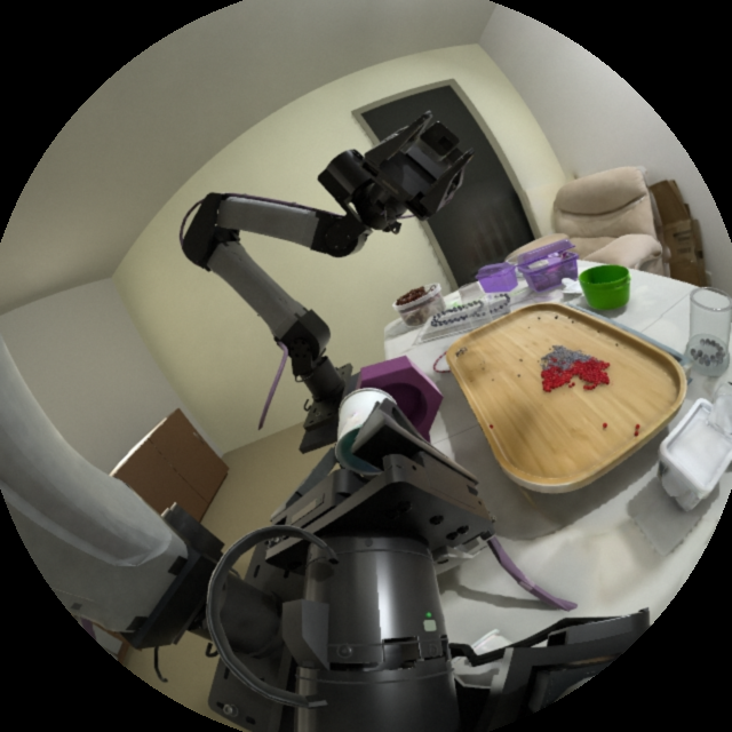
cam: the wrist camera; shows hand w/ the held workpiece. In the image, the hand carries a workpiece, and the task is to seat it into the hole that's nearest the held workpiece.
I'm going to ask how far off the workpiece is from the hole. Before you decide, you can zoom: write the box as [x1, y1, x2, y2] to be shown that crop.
[290, 330, 470, 510]
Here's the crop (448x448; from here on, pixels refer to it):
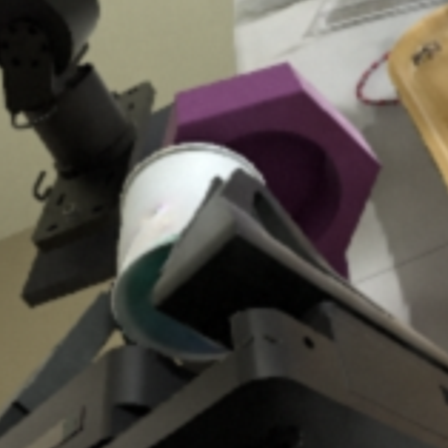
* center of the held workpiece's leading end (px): [194, 206]
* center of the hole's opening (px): [266, 200]
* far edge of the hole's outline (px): [277, 261]
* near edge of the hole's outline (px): [254, 131]
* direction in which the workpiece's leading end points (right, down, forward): [-0.03, -0.44, 0.90]
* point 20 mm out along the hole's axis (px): [276, 232]
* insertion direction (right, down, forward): [-0.05, -0.36, 0.93]
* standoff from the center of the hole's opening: 4 mm
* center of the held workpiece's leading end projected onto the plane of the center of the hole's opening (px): [193, 201]

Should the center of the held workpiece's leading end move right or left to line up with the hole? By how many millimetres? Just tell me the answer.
24 mm right

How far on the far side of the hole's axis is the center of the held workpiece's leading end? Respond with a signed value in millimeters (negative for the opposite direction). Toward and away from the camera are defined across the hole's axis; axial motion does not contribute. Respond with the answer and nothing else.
-6

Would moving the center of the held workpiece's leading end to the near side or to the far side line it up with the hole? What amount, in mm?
6 mm to the far side

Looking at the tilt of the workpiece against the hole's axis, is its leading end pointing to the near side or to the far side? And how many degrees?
5 degrees to the near side

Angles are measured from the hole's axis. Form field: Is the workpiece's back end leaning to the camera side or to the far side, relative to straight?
The back end leans 5° to the far side.
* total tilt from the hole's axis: 5 degrees
